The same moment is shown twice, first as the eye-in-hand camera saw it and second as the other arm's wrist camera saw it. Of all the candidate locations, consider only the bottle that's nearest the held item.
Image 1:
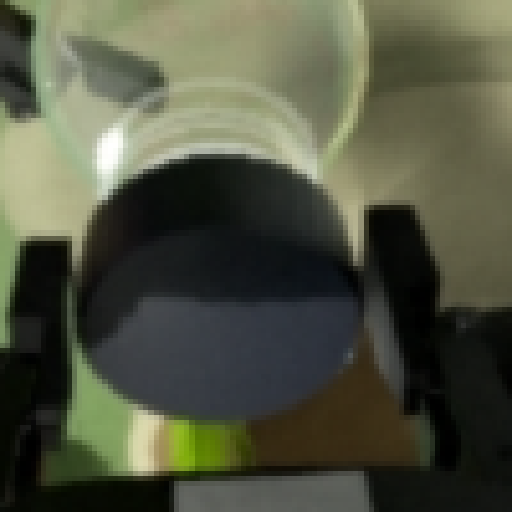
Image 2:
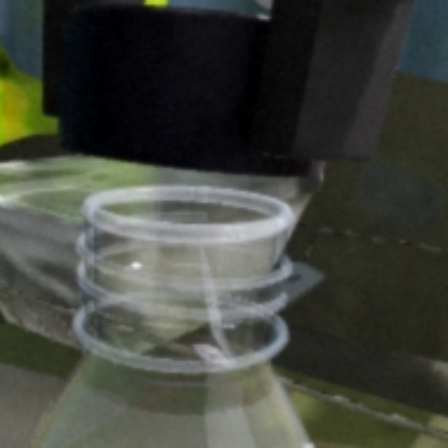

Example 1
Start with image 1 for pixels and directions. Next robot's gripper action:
Tilt the held item's rear end 5 degrees nearer to the camera, pivoting on its leading end. Then push it straight on.
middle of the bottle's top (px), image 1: [215, 236]
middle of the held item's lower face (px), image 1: [215, 258]
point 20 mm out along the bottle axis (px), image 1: [222, 308]
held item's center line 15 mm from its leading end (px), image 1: [220, 320]
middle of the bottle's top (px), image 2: [186, 202]
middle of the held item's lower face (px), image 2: [189, 158]
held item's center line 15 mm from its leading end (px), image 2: [202, 47]
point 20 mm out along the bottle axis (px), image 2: [194, 59]
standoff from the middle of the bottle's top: 6.6 mm
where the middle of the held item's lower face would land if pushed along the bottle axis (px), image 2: [186, 202]
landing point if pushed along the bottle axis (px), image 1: [213, 235]
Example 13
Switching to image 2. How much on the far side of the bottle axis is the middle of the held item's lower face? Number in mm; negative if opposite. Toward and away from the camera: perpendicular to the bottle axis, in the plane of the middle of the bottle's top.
-0.3
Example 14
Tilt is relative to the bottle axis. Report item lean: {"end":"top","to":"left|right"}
{"end":"top","to":"right"}
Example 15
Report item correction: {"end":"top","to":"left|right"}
{"end":"top","to":"left"}
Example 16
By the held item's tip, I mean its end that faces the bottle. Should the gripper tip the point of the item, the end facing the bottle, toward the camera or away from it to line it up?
Away from it
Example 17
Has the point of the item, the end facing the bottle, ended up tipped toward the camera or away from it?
Toward the camera
